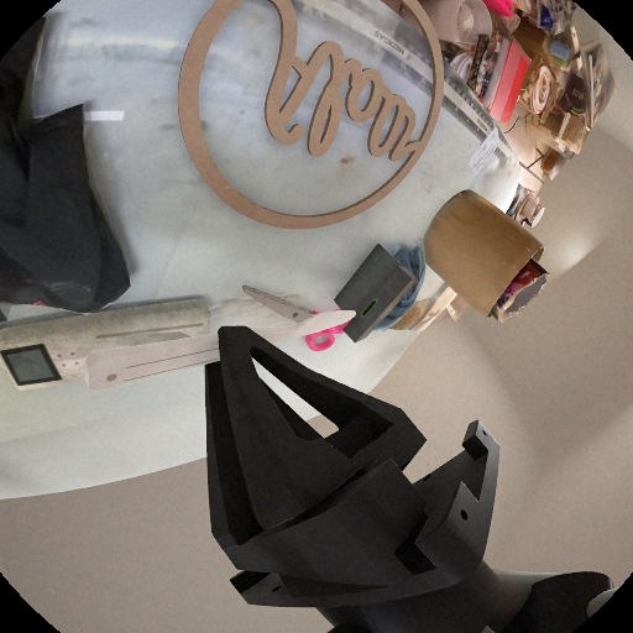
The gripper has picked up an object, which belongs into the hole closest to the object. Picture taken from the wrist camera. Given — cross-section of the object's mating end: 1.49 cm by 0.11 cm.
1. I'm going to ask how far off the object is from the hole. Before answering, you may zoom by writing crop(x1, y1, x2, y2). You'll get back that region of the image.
crop(300, 230, 430, 360)
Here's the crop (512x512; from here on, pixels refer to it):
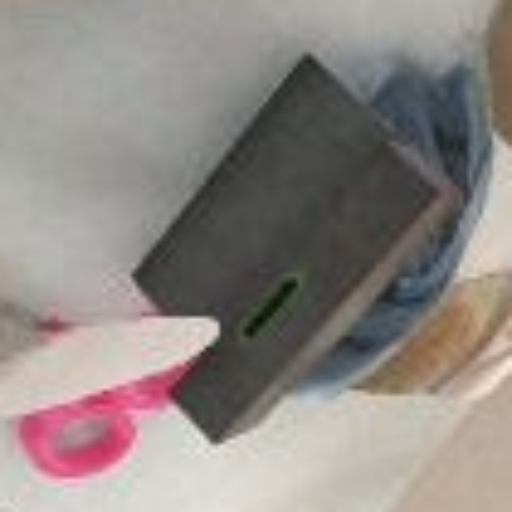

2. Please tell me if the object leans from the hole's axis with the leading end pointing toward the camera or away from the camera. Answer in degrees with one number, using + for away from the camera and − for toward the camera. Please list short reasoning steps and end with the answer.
If it were straight, the object would be seen about 24° from end-on
It's seen about 24° from end-on
Its back end leans 24 - 24 = 0°
Answer: 0

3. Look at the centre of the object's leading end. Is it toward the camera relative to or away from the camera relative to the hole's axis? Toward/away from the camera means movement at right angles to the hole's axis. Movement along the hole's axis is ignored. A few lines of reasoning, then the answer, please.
Leading end at (212, 338), hole at (270, 309)
Gap along the axis ≈ 10.2 mm
Pushed straight in, it lands at (231, 333)
Its miss has a component of 43.4 px away from the camera
Scale that way ≈ 4.34 px/mm
Offset = 43.4 / 4.34 = 10.0 mm
Answer: Away

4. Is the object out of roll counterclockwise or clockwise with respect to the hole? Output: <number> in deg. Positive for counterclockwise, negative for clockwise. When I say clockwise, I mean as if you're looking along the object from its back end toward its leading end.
1
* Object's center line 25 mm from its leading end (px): (158, 349)
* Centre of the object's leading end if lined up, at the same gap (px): (252, 312)
